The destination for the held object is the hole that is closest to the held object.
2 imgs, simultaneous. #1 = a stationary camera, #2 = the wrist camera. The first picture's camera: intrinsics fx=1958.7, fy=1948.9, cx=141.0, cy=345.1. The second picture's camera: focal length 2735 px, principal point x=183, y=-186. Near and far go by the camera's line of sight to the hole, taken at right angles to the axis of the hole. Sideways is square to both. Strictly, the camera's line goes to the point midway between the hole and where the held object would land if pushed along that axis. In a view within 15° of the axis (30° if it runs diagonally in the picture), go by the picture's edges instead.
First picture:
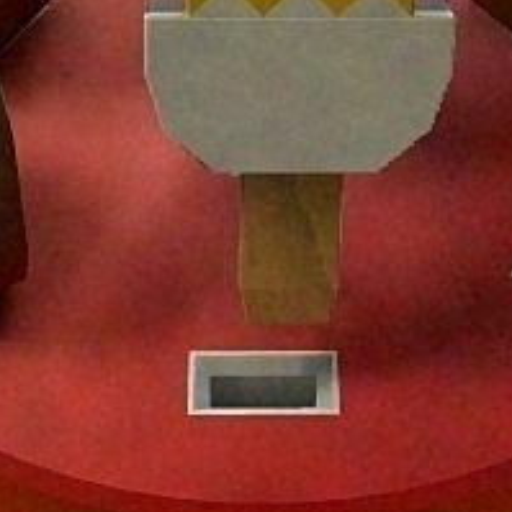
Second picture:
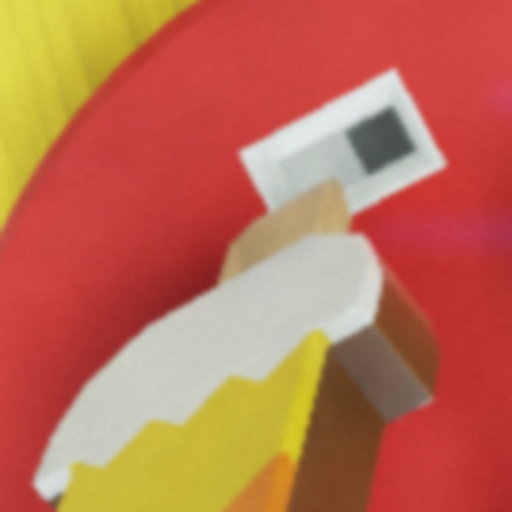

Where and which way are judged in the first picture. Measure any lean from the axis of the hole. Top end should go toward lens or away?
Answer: toward
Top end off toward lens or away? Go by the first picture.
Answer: away
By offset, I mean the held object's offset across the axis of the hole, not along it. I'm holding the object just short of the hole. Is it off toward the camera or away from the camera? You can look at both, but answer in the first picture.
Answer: It's off away from the camera.
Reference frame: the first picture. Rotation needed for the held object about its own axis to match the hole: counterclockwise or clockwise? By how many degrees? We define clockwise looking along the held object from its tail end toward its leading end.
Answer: Clockwise, 2.4°
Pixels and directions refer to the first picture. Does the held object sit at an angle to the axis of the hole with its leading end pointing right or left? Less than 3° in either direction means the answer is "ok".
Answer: ok
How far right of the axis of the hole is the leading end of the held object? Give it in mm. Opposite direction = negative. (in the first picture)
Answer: 2.2
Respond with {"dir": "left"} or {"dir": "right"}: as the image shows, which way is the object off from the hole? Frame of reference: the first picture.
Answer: {"dir": "right"}
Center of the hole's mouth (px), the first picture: x=263, y=382
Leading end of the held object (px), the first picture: x=287, y=322
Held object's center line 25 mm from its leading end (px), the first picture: x=295, y=60
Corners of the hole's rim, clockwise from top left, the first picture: x=200, y=359, x=325, y=359, x=327, y=405, x=199, y=405
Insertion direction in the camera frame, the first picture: [0.05, 0.68, 0.73]
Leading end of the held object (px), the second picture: x=298, y=205
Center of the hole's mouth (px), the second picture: x=341, y=158
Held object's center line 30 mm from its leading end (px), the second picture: x=228, y=442
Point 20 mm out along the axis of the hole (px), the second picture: x=251, y=203
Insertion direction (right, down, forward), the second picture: [0.36, -0.03, 0.93]
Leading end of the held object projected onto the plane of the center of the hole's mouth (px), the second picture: x=326, y=190
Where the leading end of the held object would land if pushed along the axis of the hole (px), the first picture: x=286, y=369
